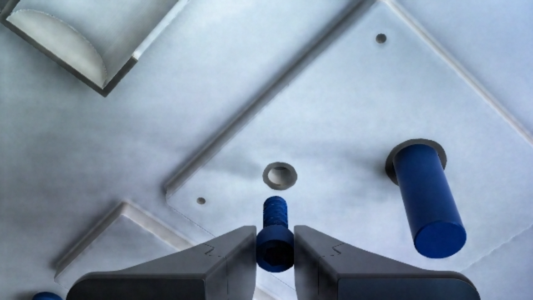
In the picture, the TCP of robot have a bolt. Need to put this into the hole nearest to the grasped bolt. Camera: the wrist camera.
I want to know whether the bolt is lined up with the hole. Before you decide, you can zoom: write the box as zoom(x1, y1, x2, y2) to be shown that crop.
zoom(210, 140, 340, 270)
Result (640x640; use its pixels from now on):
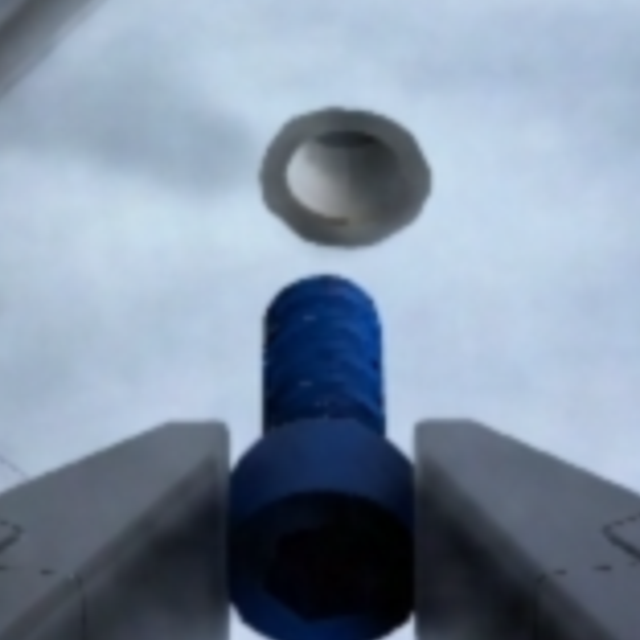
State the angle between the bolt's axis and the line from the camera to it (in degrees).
33 deg
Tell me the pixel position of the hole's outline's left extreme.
(285, 178)
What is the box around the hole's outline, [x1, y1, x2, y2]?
[286, 130, 404, 225]
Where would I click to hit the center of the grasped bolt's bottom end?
(322, 325)
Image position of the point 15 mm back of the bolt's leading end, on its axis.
(322, 449)
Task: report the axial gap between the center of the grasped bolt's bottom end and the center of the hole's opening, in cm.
1.66 cm
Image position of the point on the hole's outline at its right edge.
(405, 179)
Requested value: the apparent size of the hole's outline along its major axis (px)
119 px
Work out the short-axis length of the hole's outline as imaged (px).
95 px
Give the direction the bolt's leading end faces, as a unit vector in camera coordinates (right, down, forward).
[0.01, -0.46, 0.89]
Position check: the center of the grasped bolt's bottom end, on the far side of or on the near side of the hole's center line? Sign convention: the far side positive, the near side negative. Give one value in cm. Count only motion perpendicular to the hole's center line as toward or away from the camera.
0.04
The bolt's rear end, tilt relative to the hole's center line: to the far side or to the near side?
Near side
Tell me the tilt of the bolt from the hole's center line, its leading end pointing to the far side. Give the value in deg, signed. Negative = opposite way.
7
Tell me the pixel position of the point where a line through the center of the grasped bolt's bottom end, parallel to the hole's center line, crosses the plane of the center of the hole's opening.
(323, 183)
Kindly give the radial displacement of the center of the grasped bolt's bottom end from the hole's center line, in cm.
0.17 cm
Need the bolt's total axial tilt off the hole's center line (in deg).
7 deg
